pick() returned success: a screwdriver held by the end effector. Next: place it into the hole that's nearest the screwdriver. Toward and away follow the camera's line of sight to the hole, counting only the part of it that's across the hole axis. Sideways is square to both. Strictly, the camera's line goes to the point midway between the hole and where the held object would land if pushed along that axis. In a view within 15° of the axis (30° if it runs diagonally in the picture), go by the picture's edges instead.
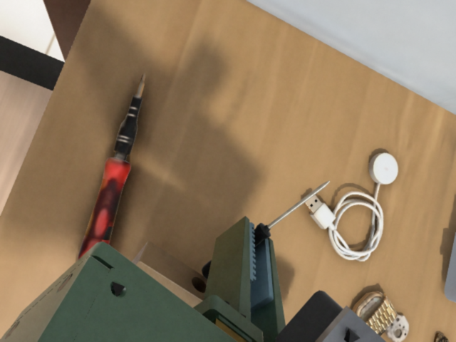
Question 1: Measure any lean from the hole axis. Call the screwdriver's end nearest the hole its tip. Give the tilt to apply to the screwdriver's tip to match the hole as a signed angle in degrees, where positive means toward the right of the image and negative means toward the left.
+9°
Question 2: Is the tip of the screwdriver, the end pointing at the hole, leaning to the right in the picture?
No
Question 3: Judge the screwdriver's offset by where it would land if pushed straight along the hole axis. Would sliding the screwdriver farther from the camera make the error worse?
Yes
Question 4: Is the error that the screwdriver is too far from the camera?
Yes
